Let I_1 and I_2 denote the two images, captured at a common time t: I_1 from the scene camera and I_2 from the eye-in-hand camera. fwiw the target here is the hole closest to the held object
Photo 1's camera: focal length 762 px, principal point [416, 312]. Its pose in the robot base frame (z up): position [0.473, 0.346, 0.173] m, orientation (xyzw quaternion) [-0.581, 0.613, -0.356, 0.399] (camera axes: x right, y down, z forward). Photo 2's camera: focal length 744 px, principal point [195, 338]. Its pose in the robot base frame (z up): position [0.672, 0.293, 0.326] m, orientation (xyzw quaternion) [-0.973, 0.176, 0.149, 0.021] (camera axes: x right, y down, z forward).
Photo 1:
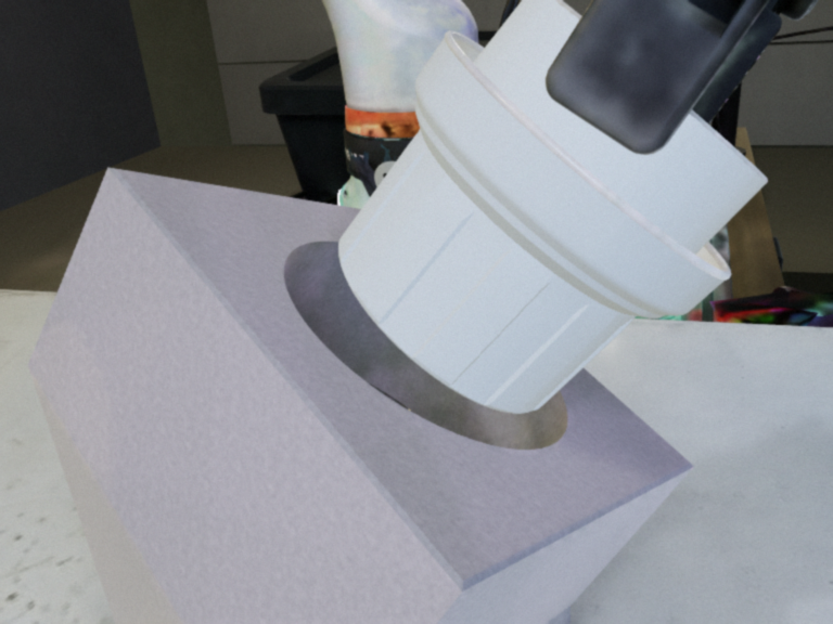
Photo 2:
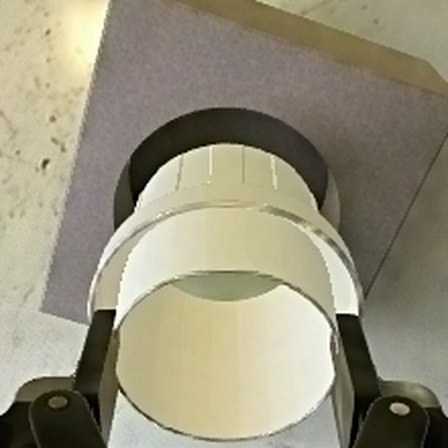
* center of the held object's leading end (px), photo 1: [442, 317]
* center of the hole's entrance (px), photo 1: [431, 334]
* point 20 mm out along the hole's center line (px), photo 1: [478, 262]
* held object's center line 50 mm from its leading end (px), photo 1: [597, 142]
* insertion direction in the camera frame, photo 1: [-0.50, 0.79, 0.37]
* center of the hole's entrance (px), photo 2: [225, 221]
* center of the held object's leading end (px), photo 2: [226, 227]
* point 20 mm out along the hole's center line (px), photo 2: [223, 248]
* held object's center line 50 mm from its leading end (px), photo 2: [225, 327]
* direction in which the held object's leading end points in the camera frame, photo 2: [0.04, -0.64, 0.76]
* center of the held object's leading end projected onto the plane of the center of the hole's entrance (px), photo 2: [226, 221]
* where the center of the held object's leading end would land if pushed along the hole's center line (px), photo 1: [432, 334]
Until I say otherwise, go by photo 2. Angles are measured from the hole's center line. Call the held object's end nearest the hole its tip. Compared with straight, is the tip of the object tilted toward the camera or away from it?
The tip is tilted 8° toward the camera.
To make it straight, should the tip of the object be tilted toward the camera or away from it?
The tip should be tilted 8° away from the camera.
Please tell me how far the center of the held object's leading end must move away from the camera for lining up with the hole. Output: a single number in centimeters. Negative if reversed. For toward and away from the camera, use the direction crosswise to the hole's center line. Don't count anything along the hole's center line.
0.0
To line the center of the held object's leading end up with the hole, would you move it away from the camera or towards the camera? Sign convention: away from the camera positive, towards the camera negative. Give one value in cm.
0.0
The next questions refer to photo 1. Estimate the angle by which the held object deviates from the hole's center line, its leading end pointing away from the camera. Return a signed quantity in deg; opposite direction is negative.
0
